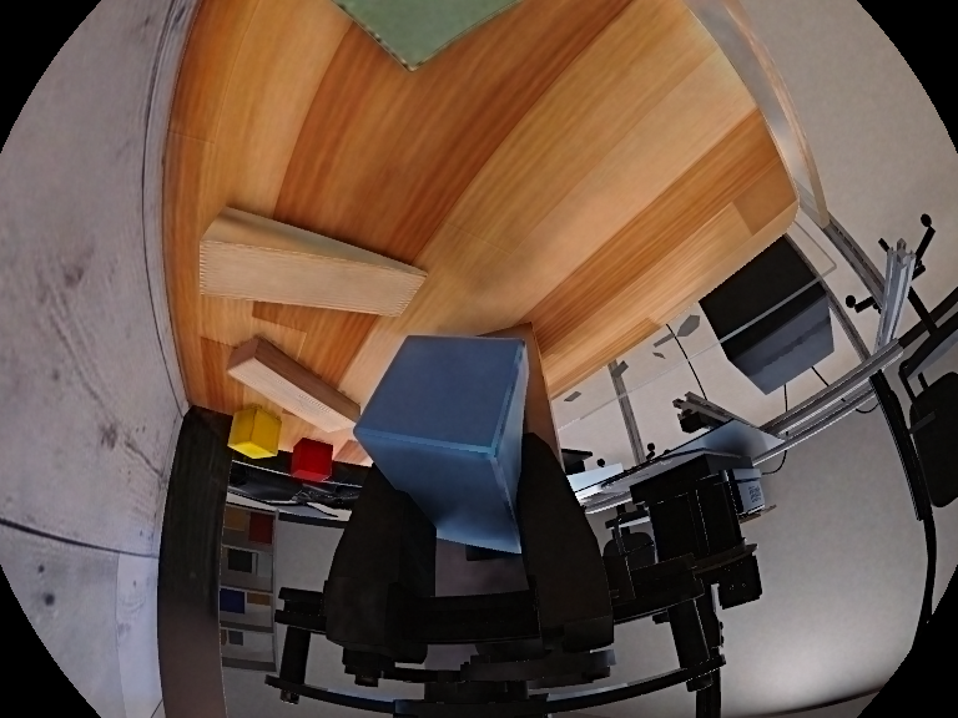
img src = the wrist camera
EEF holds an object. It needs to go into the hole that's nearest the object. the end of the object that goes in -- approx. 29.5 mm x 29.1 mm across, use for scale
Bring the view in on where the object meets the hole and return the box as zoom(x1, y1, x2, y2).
zoom(300, 320, 580, 600)
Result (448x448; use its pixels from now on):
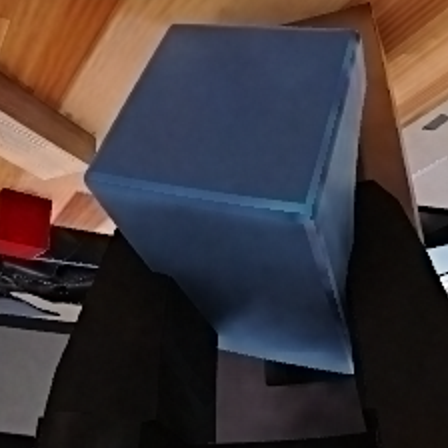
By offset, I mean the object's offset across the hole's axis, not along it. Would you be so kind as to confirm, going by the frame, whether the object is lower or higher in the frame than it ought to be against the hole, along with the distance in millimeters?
Higher, 1 mm
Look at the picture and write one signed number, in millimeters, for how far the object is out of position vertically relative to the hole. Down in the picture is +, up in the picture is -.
-1 mm
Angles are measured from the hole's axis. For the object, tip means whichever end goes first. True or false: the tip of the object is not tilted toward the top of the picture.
True
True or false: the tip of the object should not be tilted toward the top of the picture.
False
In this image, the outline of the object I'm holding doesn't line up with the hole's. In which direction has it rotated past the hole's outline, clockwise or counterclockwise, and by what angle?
Clockwise, 17°.
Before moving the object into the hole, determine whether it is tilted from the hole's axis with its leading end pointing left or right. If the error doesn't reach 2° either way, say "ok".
Left
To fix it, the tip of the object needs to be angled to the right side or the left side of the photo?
It needs to be angled to the right side.
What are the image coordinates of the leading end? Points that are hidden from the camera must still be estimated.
(302, 298)
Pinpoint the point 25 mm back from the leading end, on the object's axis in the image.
(278, 242)
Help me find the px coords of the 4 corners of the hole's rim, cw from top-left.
(256, 265), (375, 244), (394, 371), (265, 387)
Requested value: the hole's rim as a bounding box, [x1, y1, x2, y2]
[256, 244, 394, 387]
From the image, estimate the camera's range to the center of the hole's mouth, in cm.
14.5 cm
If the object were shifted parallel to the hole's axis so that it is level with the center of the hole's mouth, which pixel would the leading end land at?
(328, 312)
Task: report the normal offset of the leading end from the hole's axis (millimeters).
2
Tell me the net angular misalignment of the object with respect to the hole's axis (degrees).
15
